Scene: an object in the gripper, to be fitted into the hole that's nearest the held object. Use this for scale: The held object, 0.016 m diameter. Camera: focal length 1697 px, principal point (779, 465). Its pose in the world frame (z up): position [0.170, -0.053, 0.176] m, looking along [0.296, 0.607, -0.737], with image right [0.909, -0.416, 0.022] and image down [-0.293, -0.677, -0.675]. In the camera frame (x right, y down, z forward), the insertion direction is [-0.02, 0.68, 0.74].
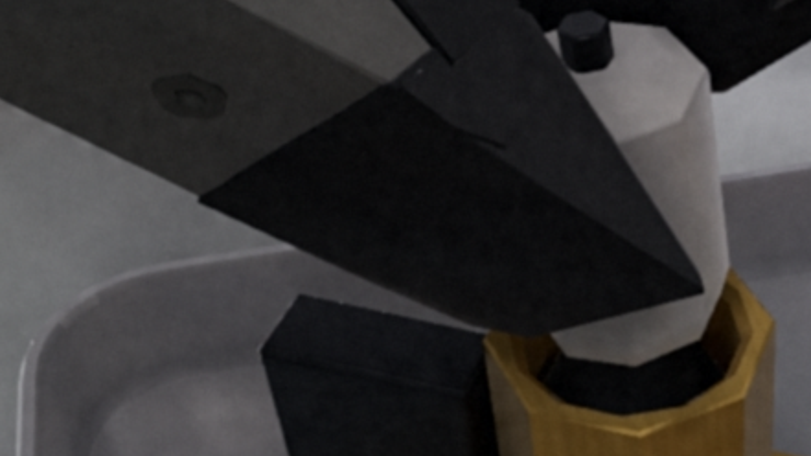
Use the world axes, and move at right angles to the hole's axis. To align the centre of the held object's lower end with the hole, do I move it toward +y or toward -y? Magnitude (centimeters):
0.03 cm +y
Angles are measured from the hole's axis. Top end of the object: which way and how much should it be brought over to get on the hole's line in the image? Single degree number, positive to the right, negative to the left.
5°
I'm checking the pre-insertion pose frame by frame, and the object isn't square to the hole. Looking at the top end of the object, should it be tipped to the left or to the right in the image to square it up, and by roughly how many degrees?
To the right, about 5°
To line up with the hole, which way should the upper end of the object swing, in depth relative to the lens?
Toward the lens
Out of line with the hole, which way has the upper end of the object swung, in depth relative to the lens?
Away from the lens
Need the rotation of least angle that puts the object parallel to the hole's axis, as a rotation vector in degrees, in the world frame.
[3, 4, 0]
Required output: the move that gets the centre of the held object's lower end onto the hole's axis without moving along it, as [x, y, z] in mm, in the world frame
[0.1, 0.3, 0.0]
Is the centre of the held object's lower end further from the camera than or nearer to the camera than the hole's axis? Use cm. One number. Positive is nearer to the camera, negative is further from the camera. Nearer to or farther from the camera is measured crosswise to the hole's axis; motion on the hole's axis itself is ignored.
0.04
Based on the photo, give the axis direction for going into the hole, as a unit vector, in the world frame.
[0.00, 0.00, -1.00]
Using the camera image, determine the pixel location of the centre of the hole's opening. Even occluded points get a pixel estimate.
(631, 328)
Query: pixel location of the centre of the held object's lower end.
(629, 306)
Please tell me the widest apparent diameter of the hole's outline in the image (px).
226
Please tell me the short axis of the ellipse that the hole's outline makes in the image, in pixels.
154
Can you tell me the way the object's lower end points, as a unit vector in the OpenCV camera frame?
[0.06, 0.69, 0.72]
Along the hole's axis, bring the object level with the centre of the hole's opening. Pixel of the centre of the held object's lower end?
(631, 331)
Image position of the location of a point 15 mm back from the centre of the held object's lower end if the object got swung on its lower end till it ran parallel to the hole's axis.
(621, 161)
